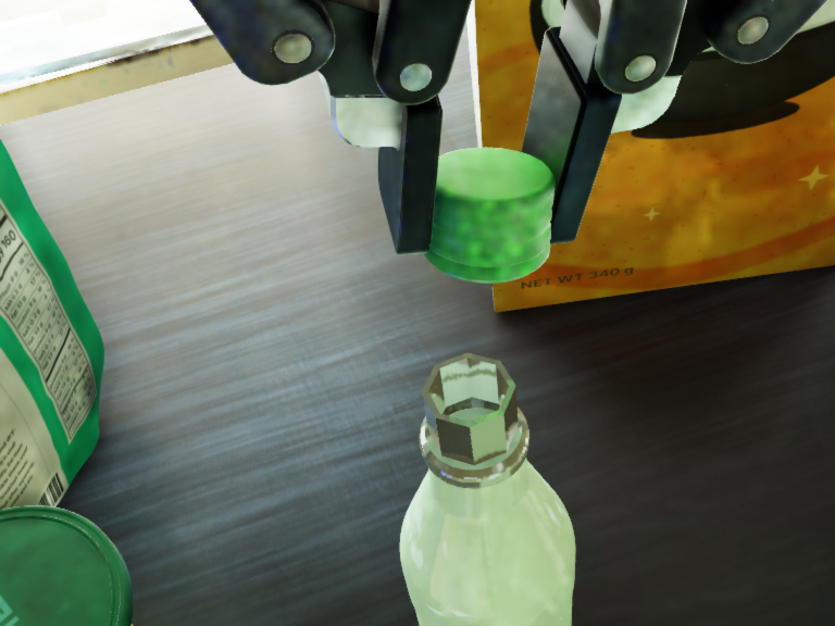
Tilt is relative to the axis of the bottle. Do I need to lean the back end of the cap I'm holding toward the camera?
Yes.
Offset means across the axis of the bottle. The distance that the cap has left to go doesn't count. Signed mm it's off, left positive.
-6.1 mm
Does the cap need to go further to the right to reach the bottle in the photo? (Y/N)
N
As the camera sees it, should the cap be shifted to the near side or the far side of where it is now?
the near side
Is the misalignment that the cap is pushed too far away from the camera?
Yes
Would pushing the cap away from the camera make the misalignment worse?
Yes
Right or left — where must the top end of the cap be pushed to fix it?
It must be pushed to the left.
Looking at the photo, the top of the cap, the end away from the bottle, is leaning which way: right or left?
right
